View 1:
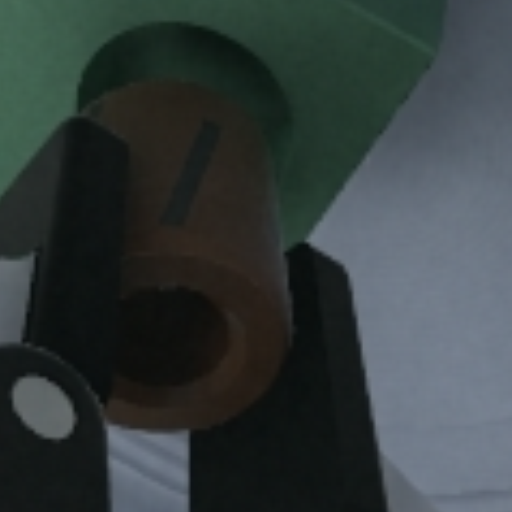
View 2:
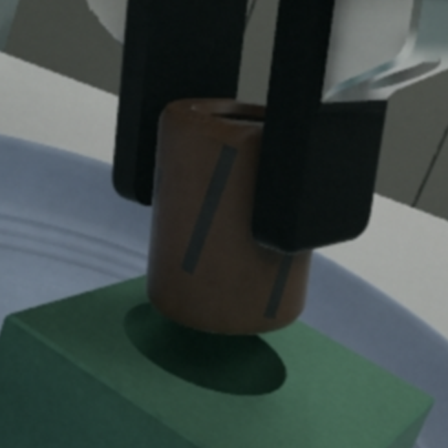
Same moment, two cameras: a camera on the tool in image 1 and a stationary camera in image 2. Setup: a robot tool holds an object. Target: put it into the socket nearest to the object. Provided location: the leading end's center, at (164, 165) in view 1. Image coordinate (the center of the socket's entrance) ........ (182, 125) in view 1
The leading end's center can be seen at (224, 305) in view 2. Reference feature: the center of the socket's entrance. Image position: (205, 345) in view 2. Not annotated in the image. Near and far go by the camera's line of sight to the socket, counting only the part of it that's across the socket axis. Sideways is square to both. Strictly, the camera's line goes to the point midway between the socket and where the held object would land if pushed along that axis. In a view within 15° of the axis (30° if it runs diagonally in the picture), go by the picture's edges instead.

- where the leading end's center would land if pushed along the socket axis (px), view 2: (209, 342)
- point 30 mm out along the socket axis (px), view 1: (112, 272)

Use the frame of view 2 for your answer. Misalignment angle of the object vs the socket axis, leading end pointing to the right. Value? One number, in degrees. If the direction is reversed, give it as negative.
14

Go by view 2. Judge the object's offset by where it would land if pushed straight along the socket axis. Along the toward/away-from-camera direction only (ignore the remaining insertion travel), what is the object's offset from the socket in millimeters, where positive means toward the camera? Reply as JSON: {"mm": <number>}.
{"mm": -2}
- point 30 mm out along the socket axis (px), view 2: (272, 177)
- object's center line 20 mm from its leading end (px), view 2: (237, 185)
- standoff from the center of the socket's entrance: 7 mm
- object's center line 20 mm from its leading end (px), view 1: (164, 272)
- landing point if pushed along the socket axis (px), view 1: (179, 135)

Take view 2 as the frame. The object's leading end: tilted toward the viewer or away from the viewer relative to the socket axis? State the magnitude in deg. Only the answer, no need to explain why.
toward, 1 degree
